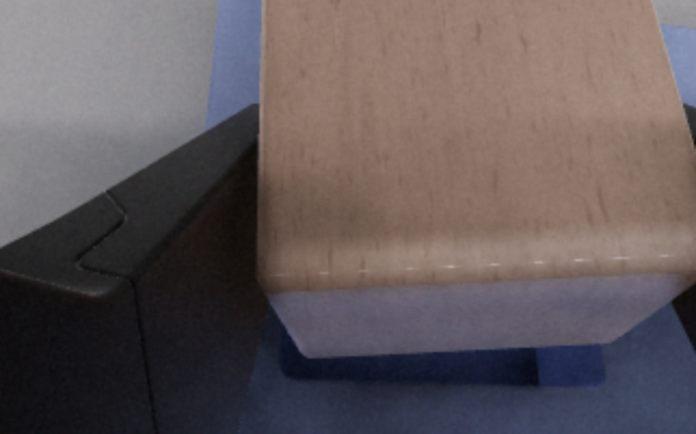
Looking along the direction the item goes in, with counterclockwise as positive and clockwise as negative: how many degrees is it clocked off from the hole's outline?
2.8°
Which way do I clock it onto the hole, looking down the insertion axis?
Clockwise
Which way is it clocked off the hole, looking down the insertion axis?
Counterclockwise
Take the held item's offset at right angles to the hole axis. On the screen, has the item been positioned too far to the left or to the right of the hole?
It has been positioned too far to the left.
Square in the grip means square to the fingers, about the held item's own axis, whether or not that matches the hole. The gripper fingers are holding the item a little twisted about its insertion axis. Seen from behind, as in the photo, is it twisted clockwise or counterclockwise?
Counterclockwise
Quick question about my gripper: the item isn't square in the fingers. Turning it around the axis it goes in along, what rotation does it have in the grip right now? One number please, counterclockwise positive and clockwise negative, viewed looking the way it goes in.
1.9°
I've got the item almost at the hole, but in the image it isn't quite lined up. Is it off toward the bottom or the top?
top
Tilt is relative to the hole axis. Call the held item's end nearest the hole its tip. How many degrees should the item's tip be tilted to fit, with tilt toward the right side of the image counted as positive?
-12.1°
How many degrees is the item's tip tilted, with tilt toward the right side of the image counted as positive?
12.1°
